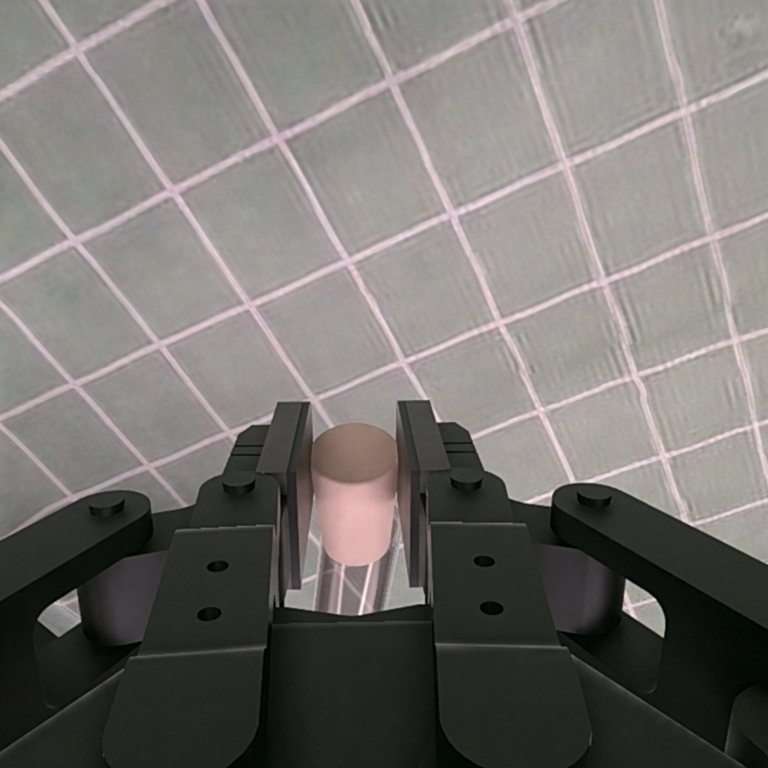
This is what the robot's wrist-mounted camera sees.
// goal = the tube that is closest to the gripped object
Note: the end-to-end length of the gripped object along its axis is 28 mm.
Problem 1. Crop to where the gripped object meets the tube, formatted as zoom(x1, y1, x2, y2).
zoom(230, 420, 490, 680)
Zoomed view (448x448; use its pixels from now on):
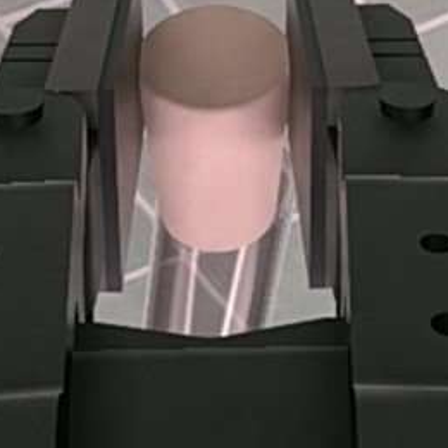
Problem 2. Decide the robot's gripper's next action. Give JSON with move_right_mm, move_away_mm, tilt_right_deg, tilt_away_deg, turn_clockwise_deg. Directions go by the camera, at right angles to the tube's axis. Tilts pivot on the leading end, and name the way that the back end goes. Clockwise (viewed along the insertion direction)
{"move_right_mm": 0.9, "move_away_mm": 8.0, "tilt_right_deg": 7, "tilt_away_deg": 2, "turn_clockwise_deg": 0}
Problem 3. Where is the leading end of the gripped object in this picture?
(217, 207)
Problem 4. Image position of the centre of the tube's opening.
(230, 170)
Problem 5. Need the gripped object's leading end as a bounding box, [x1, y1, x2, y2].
[159, 163, 276, 255]
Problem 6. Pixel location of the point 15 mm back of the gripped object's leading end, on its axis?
(216, 129)
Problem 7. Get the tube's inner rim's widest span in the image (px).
124
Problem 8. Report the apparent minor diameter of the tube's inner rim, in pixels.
92
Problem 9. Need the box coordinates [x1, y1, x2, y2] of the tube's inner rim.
[168, 124, 291, 218]
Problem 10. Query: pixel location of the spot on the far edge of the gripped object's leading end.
(224, 163)
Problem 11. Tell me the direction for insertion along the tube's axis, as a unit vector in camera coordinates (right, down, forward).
[-0.12, 0.79, 0.60]
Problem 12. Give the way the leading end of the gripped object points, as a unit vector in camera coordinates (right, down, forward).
[-0.01, 0.78, 0.62]
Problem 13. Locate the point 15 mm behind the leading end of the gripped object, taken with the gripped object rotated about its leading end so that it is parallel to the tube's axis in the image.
(230, 128)
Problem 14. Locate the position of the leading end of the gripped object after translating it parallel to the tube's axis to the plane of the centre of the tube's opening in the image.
(217, 213)
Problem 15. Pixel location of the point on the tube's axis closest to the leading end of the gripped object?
(231, 164)
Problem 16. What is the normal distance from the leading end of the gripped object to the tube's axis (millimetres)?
8
